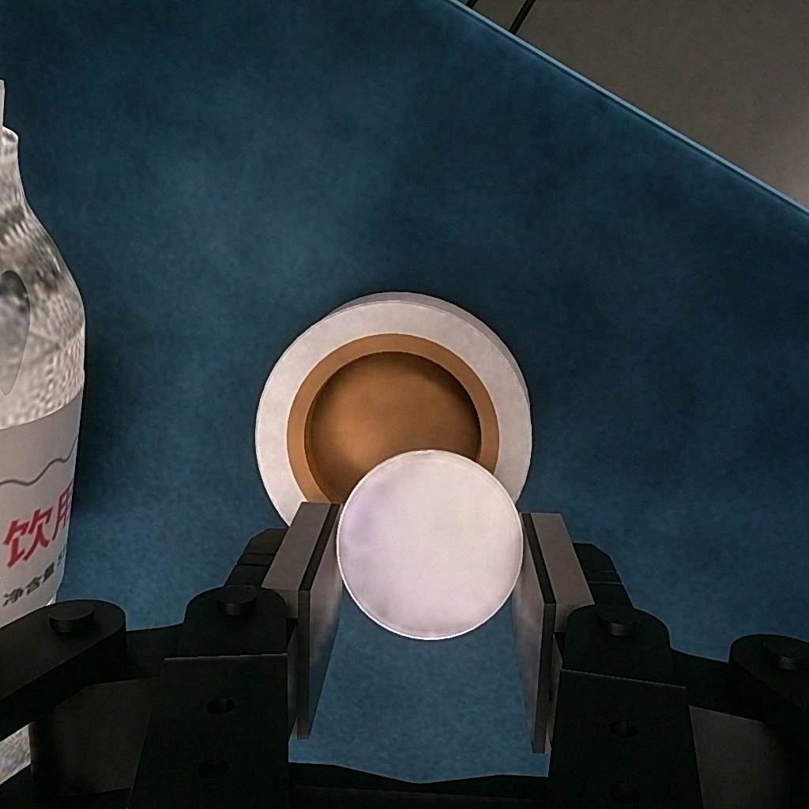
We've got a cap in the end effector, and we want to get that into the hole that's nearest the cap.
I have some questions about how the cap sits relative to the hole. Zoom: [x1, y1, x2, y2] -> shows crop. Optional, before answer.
[220, 290, 710, 780]
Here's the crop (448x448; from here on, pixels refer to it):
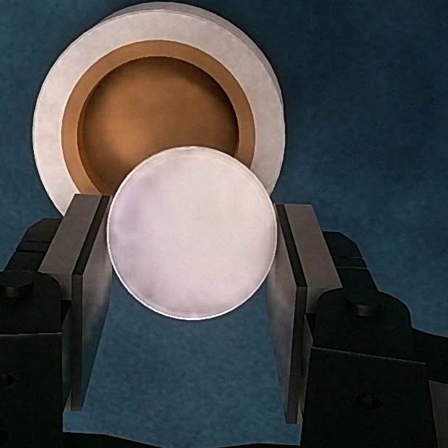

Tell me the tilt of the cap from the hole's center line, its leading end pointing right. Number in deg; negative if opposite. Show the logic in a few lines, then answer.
Leading end at (191, 229)
10 mm back along its center line: (191, 231)
If it were straight, that would be at (189, 244)
The difference has a component of 1.5 px right
At about 5.63 px/mm, that's 1.5 / 5.63 = 0.3 mm
Its rear end leans asin(0.3 / 10) = 2° that way, so its leading end points left
Final answer: -2

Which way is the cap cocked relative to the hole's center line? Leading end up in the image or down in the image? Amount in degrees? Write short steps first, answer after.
Leading end at (191, 229)
10 mm back along its center line: (191, 231)
If it were straight, that would be at (189, 244)
The difference has a component of 12.8 px up in the image
At about 5.5 px/mm, that's 12.8 / 5.5 = 2.3 mm
Its rear end leans asin(2.3 / 10) = 13° that way, so its leading end points down in the image
Final answer: Down, 13 degrees

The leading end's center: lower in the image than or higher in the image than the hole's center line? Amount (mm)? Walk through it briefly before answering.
Leading end at (191, 229), hole at (157, 137)
Gap along the axis ≈ 13.6 mm
Pushed straight in, it lands at (192, 211)
Its miss has a component of 73.9 px down in the image
Scale that way ≈ 4.81 px/mm
Offset = 73.9 / 4.81 = 15.4 mm
Final answer: Lower, 15.4 mm

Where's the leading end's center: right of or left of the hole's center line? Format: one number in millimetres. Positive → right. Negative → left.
7.2

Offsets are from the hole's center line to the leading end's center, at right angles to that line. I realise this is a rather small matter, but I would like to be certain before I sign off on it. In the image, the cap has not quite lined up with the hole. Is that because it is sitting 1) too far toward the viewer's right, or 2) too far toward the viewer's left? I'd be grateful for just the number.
1
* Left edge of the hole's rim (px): (76, 136)
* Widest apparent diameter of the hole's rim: 163 px
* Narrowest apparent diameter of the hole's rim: 160 px
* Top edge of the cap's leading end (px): (191, 146)
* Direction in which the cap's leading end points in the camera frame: [0.02, 0.12, 0.99]
